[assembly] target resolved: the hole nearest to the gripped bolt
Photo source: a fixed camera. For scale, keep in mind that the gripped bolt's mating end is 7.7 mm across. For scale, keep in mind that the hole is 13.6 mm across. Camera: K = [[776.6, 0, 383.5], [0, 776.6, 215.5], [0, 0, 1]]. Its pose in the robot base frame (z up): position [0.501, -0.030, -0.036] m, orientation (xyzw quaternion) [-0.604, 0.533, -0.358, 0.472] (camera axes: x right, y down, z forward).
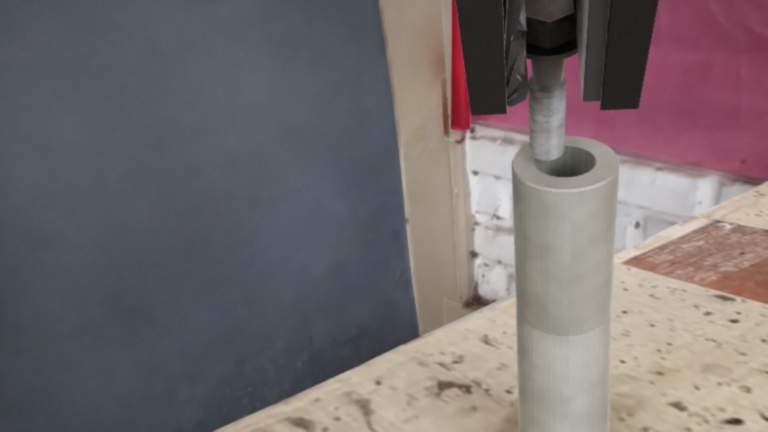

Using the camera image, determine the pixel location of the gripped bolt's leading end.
(546, 148)
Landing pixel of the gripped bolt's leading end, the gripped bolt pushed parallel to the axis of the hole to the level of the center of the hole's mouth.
(546, 155)
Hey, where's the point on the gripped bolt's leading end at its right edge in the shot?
(564, 148)
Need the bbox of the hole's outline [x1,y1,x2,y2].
[533, 145, 596, 177]
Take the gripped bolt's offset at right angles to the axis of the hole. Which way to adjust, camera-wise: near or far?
Near.
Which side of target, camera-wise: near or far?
Far.
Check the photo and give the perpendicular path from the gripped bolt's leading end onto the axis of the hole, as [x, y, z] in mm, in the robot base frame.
[-2.4, -3.9, -0.7]
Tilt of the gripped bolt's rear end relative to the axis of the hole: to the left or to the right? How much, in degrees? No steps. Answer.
1 degree right
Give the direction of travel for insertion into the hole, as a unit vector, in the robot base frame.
[0.29, 0.00, -0.96]
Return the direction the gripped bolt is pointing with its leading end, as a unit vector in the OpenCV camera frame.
[0.14, 0.67, 0.73]
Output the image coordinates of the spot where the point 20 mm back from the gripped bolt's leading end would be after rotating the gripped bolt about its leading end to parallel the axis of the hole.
(546, 66)
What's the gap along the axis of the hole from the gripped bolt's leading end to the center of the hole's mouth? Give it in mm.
2 mm
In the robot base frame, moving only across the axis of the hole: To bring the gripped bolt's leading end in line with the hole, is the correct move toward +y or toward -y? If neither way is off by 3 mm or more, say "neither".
-y
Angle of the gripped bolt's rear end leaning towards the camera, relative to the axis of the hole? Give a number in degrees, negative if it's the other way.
13
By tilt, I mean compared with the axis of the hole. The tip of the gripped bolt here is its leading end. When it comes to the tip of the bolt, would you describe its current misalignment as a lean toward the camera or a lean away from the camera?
Away
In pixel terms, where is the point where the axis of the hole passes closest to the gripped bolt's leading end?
(564, 153)
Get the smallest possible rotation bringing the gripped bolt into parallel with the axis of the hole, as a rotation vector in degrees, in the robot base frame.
[0, 13, 0]
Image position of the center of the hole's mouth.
(564, 161)
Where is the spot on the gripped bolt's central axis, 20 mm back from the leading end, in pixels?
(547, 77)
